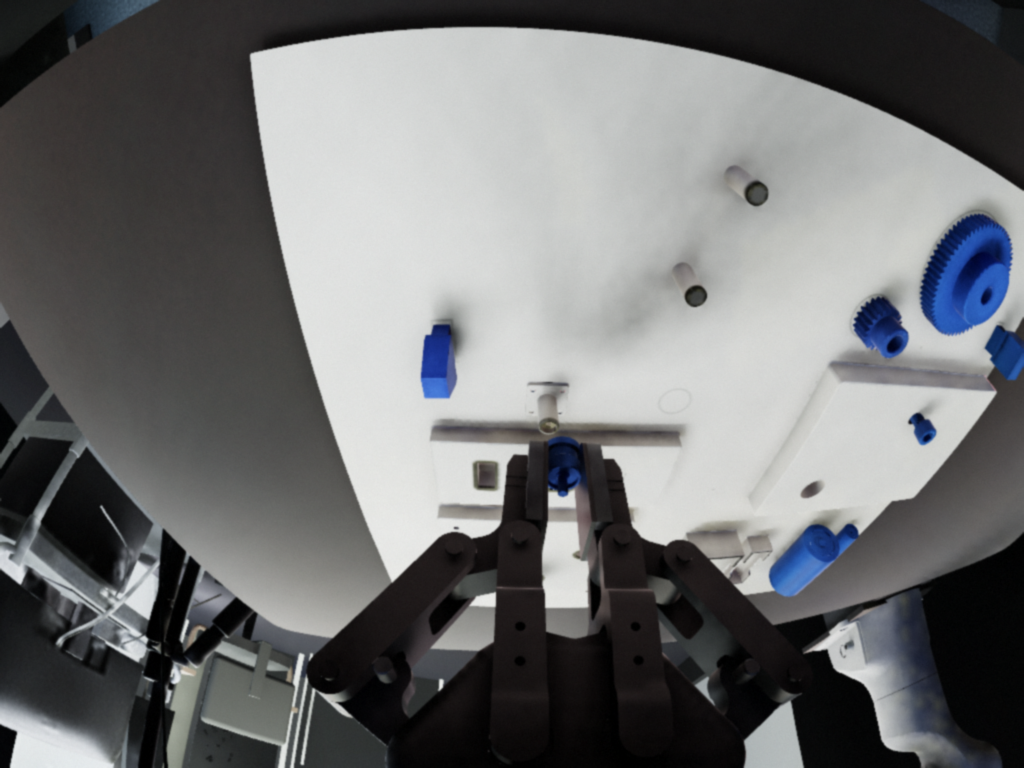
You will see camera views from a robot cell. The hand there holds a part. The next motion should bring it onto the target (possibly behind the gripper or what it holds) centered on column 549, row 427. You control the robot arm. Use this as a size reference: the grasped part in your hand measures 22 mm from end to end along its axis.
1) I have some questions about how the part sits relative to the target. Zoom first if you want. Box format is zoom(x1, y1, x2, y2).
zoom(500, 360, 640, 500)
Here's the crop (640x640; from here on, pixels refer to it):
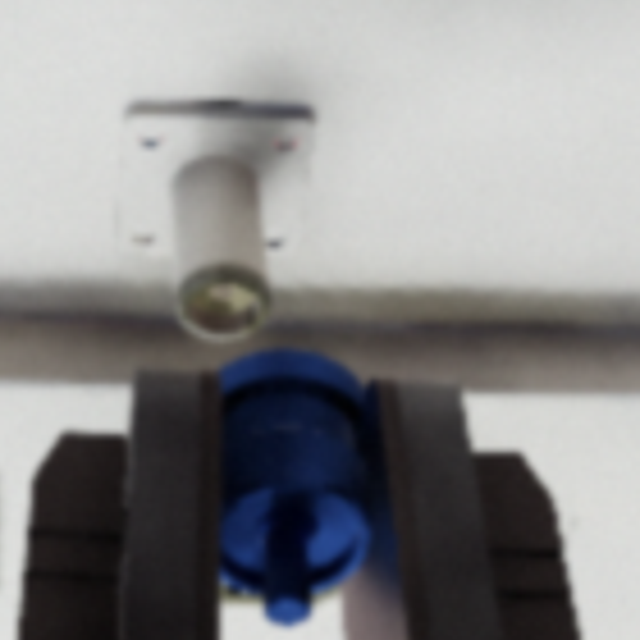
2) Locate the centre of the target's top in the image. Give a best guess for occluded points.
[224, 310]
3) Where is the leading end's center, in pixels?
[282, 406]
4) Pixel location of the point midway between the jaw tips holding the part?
[285, 518]
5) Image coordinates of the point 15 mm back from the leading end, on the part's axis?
[288, 543]
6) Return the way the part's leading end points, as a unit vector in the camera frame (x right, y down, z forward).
[0.05, -0.59, 0.81]
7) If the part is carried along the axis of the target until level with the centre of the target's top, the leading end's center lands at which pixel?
[272, 282]
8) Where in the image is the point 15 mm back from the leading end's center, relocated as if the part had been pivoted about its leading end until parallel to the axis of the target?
[294, 555]
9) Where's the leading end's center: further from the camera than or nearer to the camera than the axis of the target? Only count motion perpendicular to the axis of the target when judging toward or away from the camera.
Nearer
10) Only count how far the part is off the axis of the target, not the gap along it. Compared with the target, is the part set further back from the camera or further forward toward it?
Further forward
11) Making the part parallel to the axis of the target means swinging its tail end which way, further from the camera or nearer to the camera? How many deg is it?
Further, 6 deg
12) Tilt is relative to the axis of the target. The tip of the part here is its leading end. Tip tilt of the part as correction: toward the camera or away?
As correction, the tip should be tilted 6° toward the camera.
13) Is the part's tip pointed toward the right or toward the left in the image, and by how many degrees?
Toward the right, 2°
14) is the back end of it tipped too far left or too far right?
left
